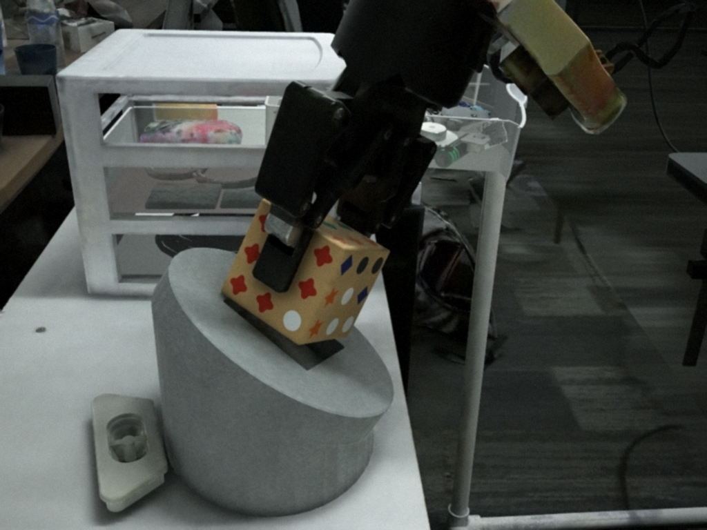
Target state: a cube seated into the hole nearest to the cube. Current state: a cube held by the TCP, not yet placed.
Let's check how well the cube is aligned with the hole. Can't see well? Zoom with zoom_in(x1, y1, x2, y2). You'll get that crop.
zoom_in(160, 170, 410, 420)
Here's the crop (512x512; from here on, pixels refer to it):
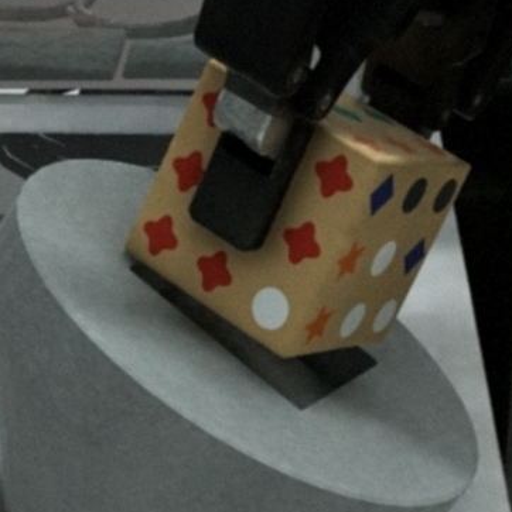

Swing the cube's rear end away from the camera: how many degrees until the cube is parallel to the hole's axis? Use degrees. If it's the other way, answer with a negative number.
-4

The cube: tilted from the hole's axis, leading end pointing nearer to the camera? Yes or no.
Yes

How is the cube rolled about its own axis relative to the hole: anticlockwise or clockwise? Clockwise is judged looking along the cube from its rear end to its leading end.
Clockwise

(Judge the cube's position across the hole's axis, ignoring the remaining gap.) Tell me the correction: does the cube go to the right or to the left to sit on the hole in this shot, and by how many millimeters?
To the right, 3.7 millimeters

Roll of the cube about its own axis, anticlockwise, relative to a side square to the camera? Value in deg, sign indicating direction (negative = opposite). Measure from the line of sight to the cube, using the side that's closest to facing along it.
-27

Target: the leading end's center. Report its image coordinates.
(257, 297)

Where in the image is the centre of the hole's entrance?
(259, 317)

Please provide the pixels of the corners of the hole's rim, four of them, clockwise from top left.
(126, 267), (224, 237), (379, 363), (300, 411)

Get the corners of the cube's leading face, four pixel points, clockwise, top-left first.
(120, 249), (235, 244), (385, 342), (283, 360)

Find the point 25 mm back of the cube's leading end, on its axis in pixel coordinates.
(294, 219)

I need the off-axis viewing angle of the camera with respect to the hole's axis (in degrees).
67

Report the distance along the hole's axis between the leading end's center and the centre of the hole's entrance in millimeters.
5.1 mm

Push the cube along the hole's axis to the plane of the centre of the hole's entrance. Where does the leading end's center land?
(247, 311)

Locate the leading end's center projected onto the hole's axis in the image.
(269, 303)

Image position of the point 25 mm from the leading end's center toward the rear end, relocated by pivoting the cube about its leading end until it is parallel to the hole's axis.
(304, 227)
